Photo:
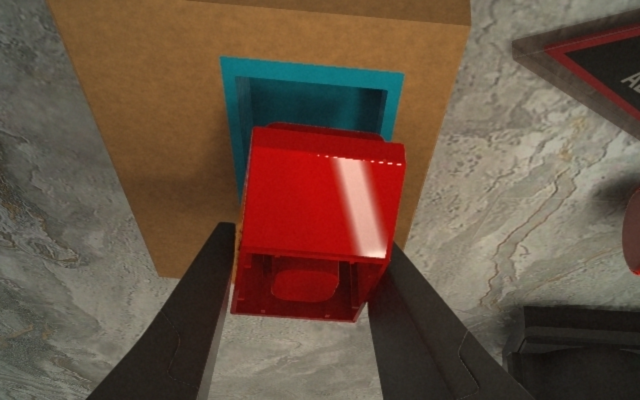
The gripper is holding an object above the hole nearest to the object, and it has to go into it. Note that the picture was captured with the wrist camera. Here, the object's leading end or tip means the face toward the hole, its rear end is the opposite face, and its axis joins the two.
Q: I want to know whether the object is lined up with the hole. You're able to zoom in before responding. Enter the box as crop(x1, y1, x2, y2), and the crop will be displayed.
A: crop(150, 0, 480, 330)
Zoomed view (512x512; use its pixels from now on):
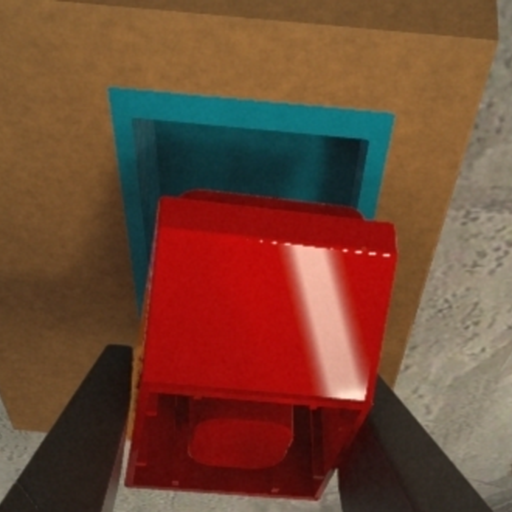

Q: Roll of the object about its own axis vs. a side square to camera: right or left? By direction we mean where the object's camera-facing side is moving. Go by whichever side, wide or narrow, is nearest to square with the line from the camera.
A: right

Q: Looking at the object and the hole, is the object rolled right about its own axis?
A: yes

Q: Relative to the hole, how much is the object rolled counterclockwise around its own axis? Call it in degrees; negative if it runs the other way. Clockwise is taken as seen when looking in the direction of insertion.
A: -9

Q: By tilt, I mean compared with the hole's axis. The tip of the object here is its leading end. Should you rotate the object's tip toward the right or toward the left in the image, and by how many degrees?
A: Toward the right, 6°

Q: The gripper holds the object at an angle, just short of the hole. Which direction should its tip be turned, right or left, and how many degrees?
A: Right, 6 degrees

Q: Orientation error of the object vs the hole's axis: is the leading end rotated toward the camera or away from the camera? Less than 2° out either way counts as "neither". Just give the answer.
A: away

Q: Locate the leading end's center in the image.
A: [240, 315]

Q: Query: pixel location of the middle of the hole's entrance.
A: [246, 265]

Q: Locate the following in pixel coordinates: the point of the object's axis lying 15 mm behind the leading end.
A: [240, 396]

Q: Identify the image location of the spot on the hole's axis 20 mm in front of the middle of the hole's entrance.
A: [232, 369]

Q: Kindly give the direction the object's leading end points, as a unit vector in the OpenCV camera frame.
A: [-0.01, -0.82, 0.57]

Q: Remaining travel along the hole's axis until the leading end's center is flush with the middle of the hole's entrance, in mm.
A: 9.7 mm

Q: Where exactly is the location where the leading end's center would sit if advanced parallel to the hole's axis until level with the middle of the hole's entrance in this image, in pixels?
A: [246, 266]

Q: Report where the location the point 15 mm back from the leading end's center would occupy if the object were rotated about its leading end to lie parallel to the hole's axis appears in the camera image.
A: [230, 397]
